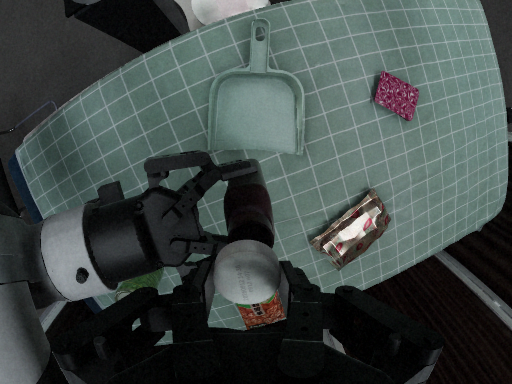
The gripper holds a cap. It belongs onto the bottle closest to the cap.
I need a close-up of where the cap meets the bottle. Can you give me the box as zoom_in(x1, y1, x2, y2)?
zoom_in(190, 190, 320, 320)
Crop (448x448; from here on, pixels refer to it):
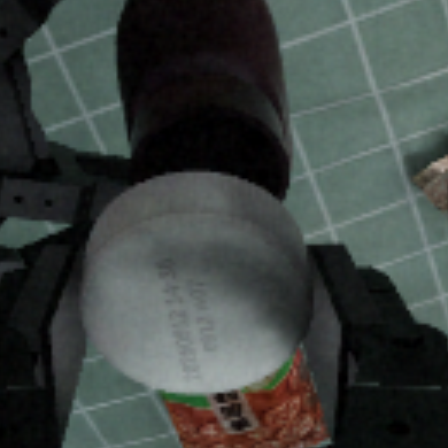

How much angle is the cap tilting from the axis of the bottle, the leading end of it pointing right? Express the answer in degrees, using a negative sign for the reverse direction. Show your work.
Leading end at (196,263)
10 mm back along its center line: (196,297)
If it were straight, that would be at (197,296)
The difference has a component of 1.2 px left
At about 5.63 px/mm, that's 1.2 / 5.63 = 0.2 mm
Its tail end leans asin(0.2 / 10) = 1° that way, so its leading end points right
=> 1

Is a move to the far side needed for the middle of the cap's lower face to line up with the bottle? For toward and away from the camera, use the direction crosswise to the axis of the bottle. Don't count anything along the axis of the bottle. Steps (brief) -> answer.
Leading end at (196,263), bottle at (209,178)
Gap along the axis ≈ 26.6 mm
Pushed straight on, it lands at (194,191)
Its miss has a component of 12.6 px to the far side
Scale that way ≈ 3.98 px/mm
Offset = 12.6 / 3.98 = 3.2 mm
=> no
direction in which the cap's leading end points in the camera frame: [-0.03, -0.33, 0.94]
